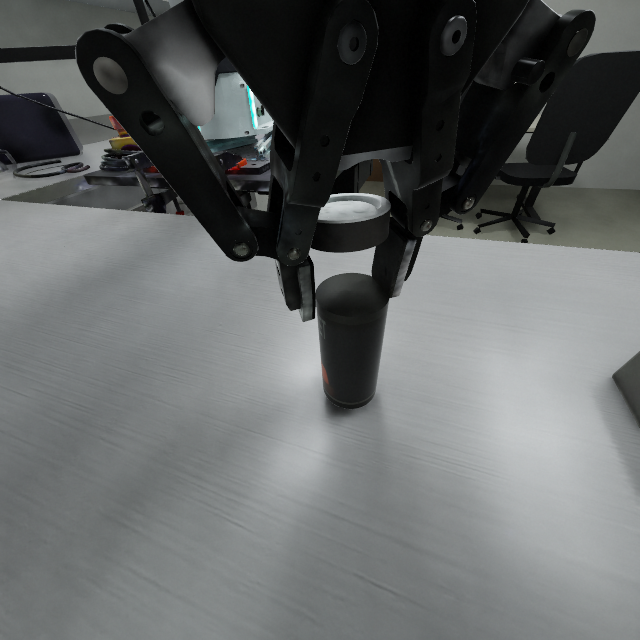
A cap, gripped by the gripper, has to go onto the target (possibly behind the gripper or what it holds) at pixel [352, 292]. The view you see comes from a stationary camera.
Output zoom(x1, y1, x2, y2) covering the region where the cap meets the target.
zoom(270, 170, 460, 360)
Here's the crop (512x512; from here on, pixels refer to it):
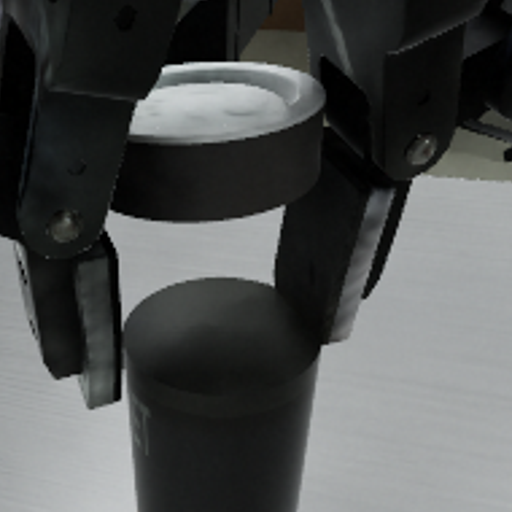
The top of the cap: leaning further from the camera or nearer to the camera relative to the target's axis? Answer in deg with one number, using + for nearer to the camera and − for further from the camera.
-3
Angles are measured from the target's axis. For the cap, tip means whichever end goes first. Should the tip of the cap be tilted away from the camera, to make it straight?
Yes
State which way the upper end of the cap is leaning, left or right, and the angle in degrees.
Left, 2 degrees
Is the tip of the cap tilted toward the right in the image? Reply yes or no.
yes
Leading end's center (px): (200,172)
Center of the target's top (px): (221,330)
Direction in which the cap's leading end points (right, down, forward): [0.08, 0.78, 0.63]
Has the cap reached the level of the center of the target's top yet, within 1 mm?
No
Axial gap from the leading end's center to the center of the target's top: 33 mm
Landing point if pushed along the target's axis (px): (198,326)
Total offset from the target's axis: 5 mm
